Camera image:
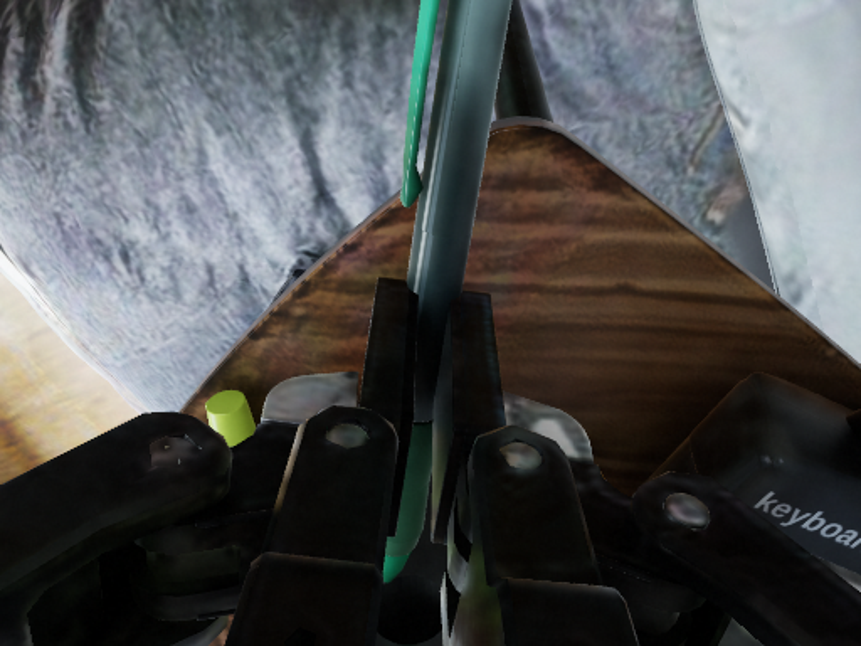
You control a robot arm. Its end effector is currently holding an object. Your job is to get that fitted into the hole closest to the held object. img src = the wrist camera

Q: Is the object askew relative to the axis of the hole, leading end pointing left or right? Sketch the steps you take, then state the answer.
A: Leading end at (387, 579)
50 mm back along its center line: (417, 389)
If it were straight, that would be at (372, 393)
The difference has a component of 45.7 px right
At about 5.66 px/mm, that's 45.7 / 5.66 = 8.1 mm
Its rear end leans asin(8.1 / 50) = 9° that way, so its leading end points left
Answer: left
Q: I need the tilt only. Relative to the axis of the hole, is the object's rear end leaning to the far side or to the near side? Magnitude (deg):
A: 1° to the far side
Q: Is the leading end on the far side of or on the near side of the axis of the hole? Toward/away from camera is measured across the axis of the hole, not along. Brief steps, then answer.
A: Leading end at (387, 579), hole at (409, 608)
Gap along the axis ≈ 2.4 mm
Pushed straight in, it lands at (387, 586)
Its miss has a component of 23.7 px to the far side
Scale that way ≈ 4.01 px/mm
Offset = 23.7 / 4.01 = 5.9 mm
Answer: far side
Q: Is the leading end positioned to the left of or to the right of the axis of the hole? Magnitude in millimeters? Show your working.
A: Leading end at (387, 579), hole at (409, 608)
Gap along the axis ≈ 2.4 mm
Pushed straight in, it lands at (387, 586)
Its miss has a component of 20.2 px left
Scale that way ≈ 4.77 px/mm
Offset = 20.2 / 4.77 = 4.2 mm
Answer: 4.2 mm left
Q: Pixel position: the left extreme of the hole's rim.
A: (368, 612)
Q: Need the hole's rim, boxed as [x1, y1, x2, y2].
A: [369, 575, 449, 644]
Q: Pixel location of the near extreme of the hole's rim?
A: (412, 644)
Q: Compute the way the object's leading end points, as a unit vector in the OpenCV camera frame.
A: [-0.14, 0.85, 0.51]
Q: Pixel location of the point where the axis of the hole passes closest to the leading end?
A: (409, 601)
